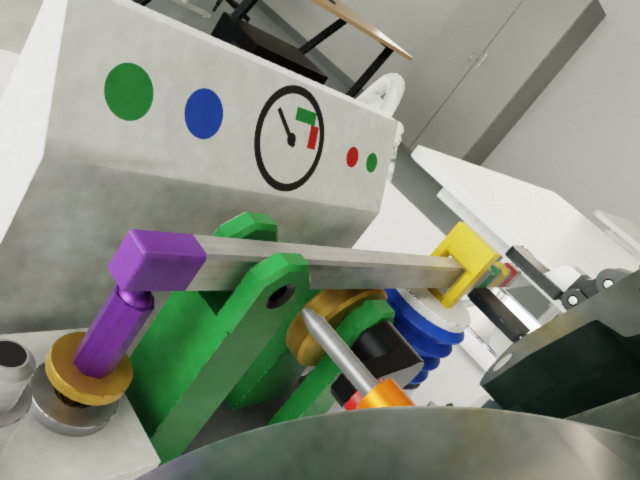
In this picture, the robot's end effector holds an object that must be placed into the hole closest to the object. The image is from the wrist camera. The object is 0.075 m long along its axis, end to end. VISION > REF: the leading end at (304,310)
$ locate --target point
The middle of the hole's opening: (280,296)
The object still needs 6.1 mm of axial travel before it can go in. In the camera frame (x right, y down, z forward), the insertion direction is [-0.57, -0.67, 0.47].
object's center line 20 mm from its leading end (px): (345,359)
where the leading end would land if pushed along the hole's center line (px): (293,296)
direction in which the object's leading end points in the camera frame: [-0.60, -0.66, 0.45]
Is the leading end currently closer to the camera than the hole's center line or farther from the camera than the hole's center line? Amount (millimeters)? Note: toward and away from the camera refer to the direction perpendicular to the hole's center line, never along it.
5.0 mm farther
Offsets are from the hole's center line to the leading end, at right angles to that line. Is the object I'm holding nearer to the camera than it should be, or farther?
It's farther than it should be.
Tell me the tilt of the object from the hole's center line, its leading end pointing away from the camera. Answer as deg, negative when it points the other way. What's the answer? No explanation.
-1.3
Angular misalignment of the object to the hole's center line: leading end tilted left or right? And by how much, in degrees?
2.1° left
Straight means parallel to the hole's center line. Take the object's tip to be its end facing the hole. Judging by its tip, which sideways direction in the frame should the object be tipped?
Right
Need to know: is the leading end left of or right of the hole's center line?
right
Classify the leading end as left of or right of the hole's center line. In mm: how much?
3.2 mm right
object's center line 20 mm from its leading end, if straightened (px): (343,360)
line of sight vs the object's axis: 67.3°
